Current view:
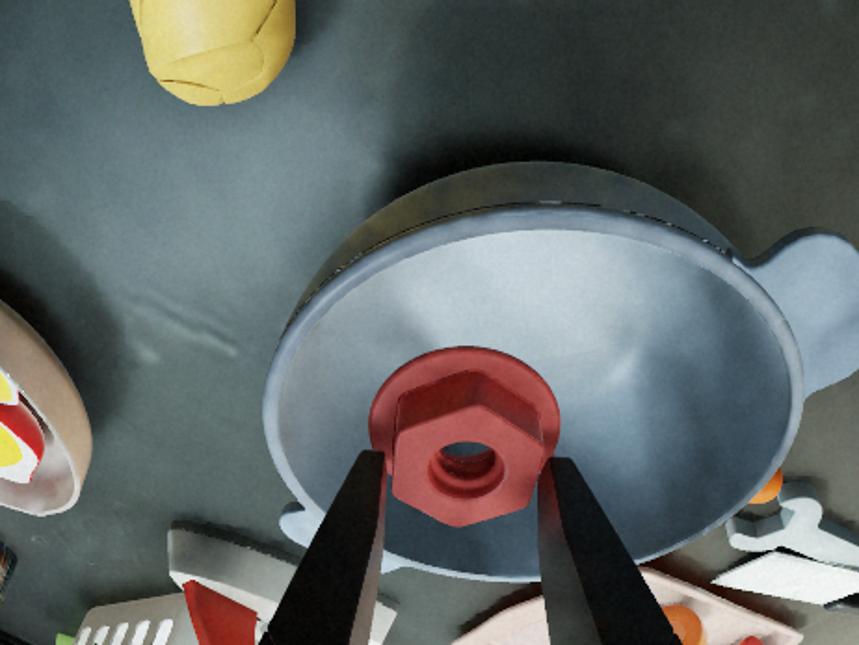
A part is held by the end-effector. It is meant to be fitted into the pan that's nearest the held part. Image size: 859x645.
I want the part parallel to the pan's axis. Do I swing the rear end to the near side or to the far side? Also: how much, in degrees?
Far side, 11 deg

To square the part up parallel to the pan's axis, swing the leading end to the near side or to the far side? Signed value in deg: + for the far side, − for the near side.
-11

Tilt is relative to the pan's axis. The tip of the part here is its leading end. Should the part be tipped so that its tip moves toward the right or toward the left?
Its tip should move toward the right.

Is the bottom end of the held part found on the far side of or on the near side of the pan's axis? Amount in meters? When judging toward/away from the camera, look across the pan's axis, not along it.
Near side, 0.022 m
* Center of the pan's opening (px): (537, 461)
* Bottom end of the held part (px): (464, 426)
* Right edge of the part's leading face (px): (559, 421)
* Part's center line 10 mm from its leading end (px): (465, 463)
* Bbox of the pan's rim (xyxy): [279, 229, 787, 578]
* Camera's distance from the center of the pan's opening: 12.7 cm
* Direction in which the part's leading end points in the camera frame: [-0.07, -0.63, 0.77]
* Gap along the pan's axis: 0.008 m
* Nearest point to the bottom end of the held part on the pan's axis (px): (539, 493)
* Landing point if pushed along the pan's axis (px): (465, 393)
